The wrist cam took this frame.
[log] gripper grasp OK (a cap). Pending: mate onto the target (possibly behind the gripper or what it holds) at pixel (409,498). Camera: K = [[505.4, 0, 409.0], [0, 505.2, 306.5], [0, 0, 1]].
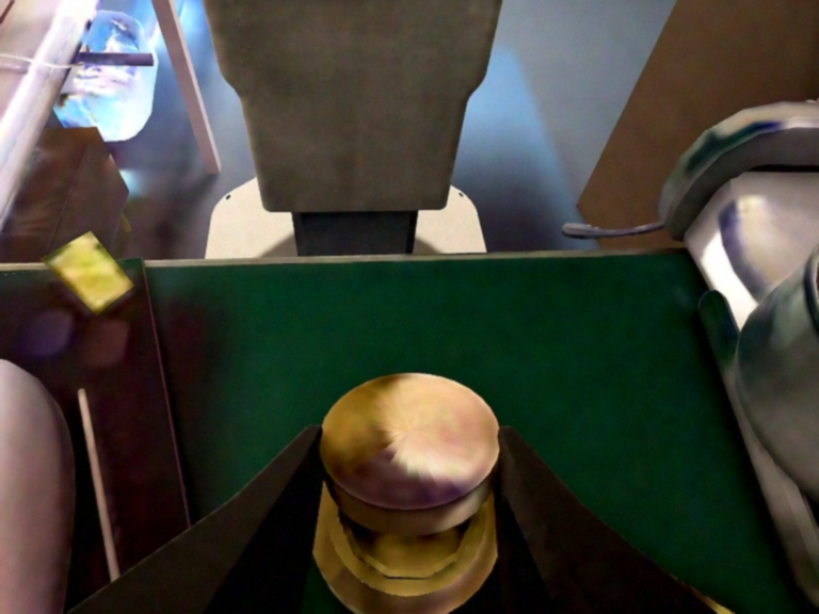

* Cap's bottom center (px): x=410, y=457
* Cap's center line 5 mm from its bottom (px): x=409, y=441
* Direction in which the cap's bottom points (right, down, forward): [0.02, 0.85, 0.53]
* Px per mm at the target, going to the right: 4.2
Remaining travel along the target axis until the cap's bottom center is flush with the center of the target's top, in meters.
Unclear from nearly end-on: probably 0.008 to 0.022 m. A look from the side would settle it.
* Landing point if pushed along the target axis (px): x=406, y=470
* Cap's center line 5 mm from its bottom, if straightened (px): x=412, y=450
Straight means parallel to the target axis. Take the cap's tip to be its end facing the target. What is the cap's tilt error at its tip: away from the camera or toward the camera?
The tip is off by 21° toward the camera.
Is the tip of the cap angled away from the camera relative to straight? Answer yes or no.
no
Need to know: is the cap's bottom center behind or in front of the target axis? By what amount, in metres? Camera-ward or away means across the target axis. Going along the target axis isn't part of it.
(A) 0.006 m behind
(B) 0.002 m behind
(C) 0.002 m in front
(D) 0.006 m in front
A
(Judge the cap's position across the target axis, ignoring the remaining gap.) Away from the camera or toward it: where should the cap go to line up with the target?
Toward it
